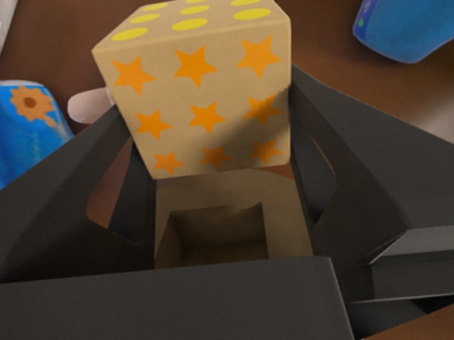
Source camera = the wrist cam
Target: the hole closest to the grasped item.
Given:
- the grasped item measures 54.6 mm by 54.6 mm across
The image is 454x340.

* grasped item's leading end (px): (219, 129)
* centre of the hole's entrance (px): (210, 247)
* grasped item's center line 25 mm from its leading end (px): (209, 83)
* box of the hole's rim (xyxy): [136, 201, 274, 314]
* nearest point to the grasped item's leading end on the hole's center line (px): (182, 155)
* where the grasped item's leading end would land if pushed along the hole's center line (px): (238, 215)
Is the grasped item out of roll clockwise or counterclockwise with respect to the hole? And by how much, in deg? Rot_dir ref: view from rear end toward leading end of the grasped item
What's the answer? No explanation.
counterclockwise, 2 degrees
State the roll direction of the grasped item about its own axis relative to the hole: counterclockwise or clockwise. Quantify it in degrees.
counterclockwise, 2 degrees
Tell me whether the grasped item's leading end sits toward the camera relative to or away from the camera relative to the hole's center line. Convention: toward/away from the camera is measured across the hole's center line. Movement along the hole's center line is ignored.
away
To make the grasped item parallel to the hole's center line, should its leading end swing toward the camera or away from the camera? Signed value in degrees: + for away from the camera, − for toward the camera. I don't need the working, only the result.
-13
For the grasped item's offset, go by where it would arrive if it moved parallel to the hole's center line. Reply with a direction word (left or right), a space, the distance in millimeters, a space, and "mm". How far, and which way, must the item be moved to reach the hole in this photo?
left 18.4 mm
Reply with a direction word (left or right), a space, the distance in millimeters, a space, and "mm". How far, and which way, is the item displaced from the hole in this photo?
right 18.4 mm
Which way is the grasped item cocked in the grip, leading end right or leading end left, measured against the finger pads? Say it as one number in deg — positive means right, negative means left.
0
